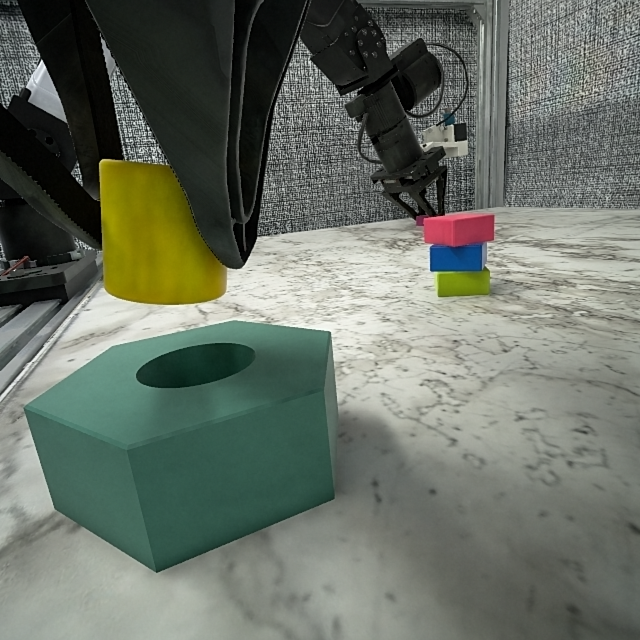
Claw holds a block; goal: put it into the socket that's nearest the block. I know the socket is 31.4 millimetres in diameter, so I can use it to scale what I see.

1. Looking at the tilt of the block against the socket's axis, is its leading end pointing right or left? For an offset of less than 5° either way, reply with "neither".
Left
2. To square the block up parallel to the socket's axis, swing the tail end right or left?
Left
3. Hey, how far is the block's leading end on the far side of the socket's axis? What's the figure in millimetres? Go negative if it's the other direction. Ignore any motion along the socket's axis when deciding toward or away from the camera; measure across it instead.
+3
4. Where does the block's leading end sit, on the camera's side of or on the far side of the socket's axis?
Far side
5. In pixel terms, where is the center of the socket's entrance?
(197, 362)
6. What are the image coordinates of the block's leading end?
(167, 290)
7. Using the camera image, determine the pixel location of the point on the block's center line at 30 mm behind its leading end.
(168, 169)
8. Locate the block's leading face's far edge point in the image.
(167, 278)
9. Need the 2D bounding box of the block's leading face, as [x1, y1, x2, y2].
[104, 278, 226, 306]
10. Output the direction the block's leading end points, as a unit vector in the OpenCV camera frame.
[-0.10, 0.95, 0.28]
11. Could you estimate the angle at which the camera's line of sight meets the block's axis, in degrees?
76°
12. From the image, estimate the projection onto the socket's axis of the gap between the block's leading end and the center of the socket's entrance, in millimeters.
20 mm
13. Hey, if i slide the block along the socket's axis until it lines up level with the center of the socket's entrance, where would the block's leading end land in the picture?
(181, 362)
